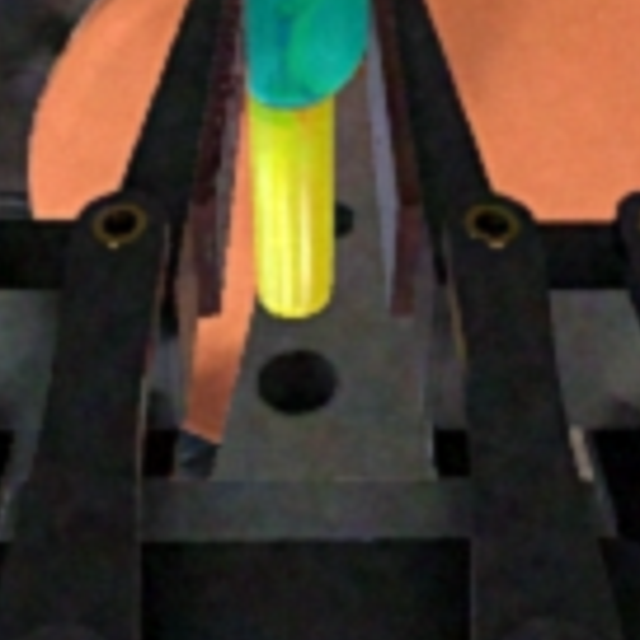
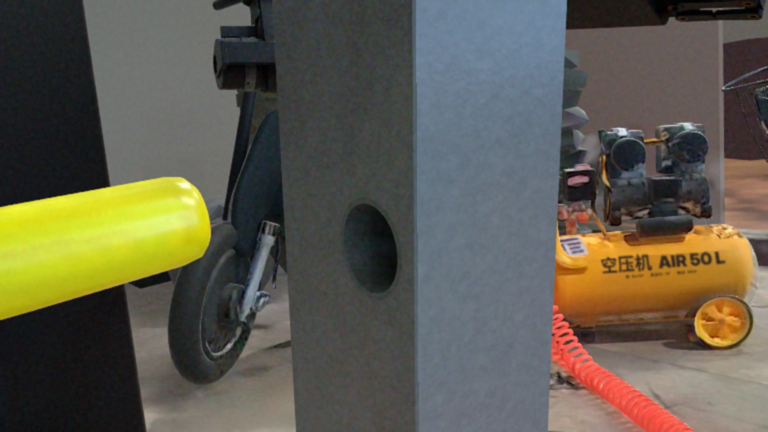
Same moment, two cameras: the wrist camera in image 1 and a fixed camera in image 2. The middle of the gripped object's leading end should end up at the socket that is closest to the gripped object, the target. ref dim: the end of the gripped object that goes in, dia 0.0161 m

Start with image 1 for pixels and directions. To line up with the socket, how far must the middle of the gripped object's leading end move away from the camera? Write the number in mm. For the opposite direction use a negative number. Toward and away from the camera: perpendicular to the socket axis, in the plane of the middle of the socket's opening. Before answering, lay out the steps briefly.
Image 1: leading end at x=295, y=303, socket at x=297, y=381
Image 2: leading end at x=201, y=214, socket at x=369, y=248
Let g be the gap along the axis, d the offset away from image 1's camera, and s the offset to the right in image 1
s ≈ 0.2 mm
In image 1 it looks 15.0 mm out along the axis: 0.7 g + 0.72 d = 15.0
In image 2 it looks -12.4 mm across the axis (down is positive): 0.98 d - 0.19 s = -12.4
Solving: g = 34.4 mm, d = -12.6 mm
=> 12.6
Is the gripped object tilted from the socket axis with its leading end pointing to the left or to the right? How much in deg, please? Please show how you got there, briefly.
Leading end at x=295, y=303
50 mm back along its center line: x=290, y=87
If it were straight, that would be at x=287, y=96
The difference has a component of 4.0 px to the right
At about 5.13 px/mm, that's 4.0 / 5.13 = 0.8 mm
Its rear end leans asin(0.8 / 50) = 1° that way, so its leading end points to the left
=> Left, 1 degree
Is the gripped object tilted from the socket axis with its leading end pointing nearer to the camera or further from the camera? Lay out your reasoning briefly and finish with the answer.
Leading end at x=295, y=303
50 mm back along its center line: x=290, y=87
If it were straight, that would be at x=287, y=96
The difference has a component of 9.4 px further from the camera
At about 2.53 px/mm, that's 9.4 / 2.53 = 3.7 mm
Its rear end leans asin(3.7 / 50) = 4° that way, so its leading end points nearer to the camera
=> Nearer
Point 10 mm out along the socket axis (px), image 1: x=296, y=348
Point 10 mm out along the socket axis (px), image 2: x=328, y=257
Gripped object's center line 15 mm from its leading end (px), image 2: x=114, y=235
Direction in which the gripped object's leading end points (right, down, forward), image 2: [0.80, -0.23, 0.56]
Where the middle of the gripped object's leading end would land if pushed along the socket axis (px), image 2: x=361, y=188
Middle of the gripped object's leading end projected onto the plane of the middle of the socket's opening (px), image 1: x=300, y=425
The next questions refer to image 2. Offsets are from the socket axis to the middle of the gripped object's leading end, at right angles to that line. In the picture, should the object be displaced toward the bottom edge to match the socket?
Yes
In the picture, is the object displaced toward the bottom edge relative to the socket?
No
